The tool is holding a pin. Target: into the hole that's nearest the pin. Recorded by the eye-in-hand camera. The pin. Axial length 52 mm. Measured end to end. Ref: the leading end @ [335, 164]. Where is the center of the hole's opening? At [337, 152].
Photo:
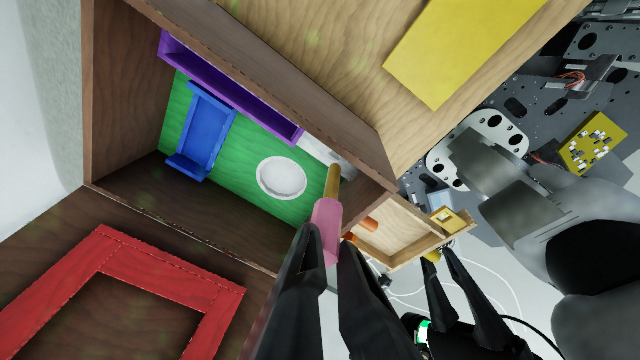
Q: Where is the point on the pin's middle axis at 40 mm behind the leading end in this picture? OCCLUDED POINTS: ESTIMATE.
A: [325, 228]

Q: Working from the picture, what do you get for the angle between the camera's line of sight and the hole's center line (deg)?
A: 25°

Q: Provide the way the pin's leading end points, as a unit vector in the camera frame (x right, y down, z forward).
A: [0.15, -0.64, 0.75]

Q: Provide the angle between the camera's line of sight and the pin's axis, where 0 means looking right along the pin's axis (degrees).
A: 36°

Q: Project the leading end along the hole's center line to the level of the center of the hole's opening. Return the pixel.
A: [336, 148]

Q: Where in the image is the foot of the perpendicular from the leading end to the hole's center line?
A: [336, 168]

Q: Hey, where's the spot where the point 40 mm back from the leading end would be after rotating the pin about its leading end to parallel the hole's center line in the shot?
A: [330, 218]

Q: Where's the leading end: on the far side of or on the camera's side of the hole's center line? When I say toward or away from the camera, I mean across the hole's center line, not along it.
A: Camera's side

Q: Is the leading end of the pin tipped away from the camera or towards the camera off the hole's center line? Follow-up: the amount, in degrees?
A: Towards, 8°

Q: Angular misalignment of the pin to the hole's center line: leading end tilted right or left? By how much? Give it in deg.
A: Right, 2°

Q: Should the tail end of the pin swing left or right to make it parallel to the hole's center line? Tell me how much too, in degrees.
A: Right, 2°
